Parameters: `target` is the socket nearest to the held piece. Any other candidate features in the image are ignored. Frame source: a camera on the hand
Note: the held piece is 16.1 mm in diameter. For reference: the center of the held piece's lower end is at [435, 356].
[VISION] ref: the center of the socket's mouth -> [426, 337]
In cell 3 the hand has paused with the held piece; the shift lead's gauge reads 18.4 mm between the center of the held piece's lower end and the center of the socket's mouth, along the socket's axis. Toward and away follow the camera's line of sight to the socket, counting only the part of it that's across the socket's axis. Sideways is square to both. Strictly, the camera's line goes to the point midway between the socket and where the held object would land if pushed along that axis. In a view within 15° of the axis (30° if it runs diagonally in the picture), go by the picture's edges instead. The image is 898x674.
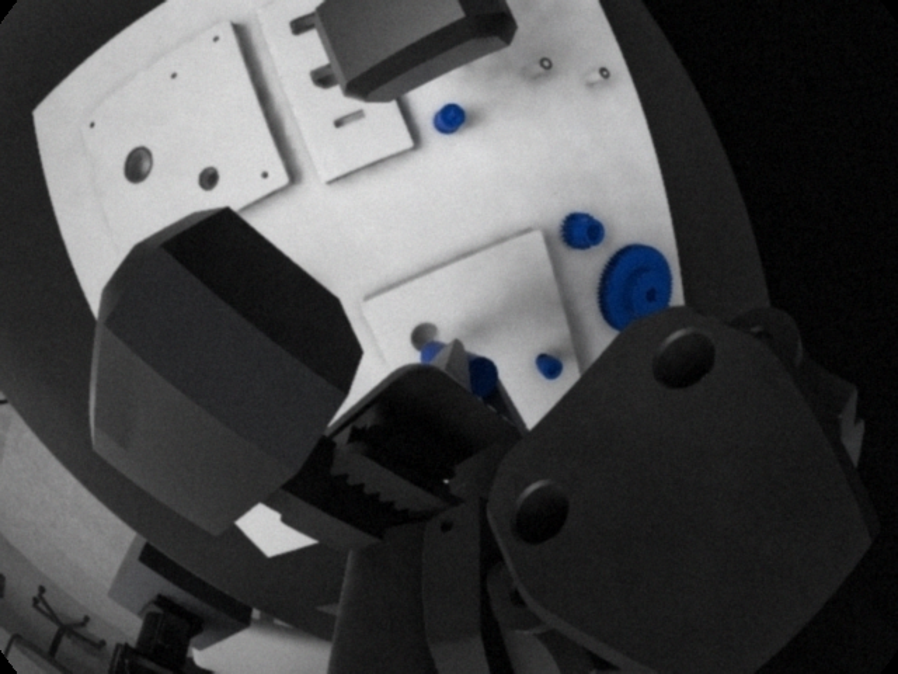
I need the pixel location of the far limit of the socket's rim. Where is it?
[433, 350]
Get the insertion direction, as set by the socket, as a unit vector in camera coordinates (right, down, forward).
[-0.22, -0.31, 0.93]
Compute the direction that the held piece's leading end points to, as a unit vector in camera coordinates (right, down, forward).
[-0.38, -0.12, 0.92]
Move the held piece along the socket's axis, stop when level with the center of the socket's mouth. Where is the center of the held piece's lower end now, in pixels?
[429, 344]
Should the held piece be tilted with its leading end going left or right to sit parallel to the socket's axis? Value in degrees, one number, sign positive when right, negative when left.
13
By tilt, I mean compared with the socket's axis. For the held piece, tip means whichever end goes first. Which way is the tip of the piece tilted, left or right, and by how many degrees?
Left, 13 degrees
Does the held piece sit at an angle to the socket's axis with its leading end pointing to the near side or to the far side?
Far side
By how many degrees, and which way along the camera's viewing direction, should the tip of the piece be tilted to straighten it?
5° toward the camera
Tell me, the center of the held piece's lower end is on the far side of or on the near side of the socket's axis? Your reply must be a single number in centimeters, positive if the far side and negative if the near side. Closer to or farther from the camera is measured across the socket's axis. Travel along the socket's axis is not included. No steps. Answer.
0.43
